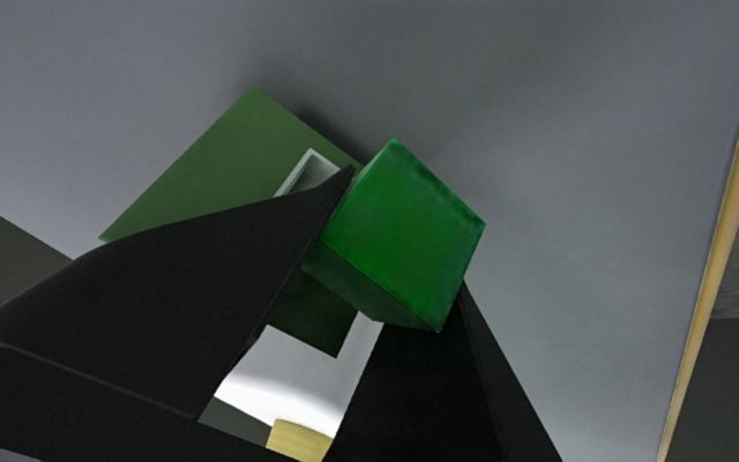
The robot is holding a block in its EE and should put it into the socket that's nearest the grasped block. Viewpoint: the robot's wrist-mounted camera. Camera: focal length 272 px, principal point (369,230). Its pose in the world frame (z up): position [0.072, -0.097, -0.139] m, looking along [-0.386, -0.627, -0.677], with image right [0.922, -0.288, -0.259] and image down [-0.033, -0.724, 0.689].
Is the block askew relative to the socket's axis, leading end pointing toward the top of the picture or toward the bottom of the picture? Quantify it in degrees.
up, 1 deg

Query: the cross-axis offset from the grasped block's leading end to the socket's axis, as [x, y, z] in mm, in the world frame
[-8.4, 14.2, -7.5]

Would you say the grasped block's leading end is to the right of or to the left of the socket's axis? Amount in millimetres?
right, 10.9 mm

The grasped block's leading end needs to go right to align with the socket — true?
no

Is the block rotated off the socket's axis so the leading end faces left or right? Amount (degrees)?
left, 1 deg

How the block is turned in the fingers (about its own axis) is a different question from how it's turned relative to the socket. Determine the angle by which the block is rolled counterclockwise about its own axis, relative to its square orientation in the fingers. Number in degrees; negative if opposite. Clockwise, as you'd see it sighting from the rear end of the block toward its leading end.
-6

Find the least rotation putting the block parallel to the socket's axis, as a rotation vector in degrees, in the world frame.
[-1, 0, 1]

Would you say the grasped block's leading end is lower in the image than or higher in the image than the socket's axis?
lower

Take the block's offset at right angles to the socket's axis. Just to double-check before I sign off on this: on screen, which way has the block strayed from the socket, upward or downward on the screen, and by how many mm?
Downward, 14.6 mm

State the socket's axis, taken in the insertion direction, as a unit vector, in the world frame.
[-0.73, -0.60, -0.32]

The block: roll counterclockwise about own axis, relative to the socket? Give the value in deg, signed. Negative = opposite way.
-6

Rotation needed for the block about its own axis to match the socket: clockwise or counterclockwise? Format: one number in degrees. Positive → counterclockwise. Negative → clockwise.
+6

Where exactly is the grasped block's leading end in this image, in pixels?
(359,251)

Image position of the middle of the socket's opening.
(330,215)

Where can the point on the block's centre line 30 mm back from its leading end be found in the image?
(398,236)

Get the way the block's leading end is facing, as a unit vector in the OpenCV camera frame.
[-0.43, 0.21, 0.88]

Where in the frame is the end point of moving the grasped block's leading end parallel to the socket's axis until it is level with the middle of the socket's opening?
(355,253)

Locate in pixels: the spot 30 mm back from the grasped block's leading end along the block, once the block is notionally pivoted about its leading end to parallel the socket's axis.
(397,234)

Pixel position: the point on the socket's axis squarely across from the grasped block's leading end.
(333,212)
